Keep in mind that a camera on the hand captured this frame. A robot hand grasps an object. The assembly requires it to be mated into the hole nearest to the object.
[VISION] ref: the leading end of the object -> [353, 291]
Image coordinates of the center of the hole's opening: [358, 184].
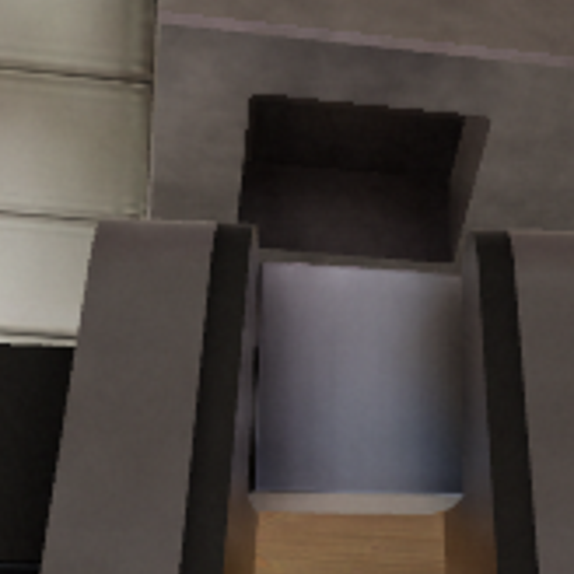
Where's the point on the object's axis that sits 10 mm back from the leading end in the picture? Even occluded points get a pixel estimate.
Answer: [350, 491]

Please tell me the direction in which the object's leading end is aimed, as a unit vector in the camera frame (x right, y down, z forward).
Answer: [-0.01, -0.97, 0.23]

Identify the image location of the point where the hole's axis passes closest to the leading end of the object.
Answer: [357, 291]

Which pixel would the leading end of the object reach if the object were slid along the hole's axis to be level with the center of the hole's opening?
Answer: [354, 183]

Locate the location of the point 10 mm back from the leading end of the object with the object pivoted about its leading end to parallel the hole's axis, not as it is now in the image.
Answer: [351, 460]

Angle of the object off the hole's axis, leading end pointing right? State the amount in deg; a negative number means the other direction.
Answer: 0

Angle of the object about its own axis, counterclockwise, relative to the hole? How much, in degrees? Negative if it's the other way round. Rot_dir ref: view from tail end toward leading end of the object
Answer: -6

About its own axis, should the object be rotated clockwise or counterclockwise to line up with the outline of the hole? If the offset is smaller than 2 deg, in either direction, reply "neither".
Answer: counterclockwise

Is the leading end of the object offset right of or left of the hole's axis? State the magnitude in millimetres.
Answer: left, 0.2 mm

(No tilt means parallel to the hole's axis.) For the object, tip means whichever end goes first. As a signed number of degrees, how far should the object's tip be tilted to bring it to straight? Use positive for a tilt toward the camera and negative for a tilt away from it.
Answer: -26°

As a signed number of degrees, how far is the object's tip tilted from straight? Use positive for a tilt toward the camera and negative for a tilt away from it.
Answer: +26°
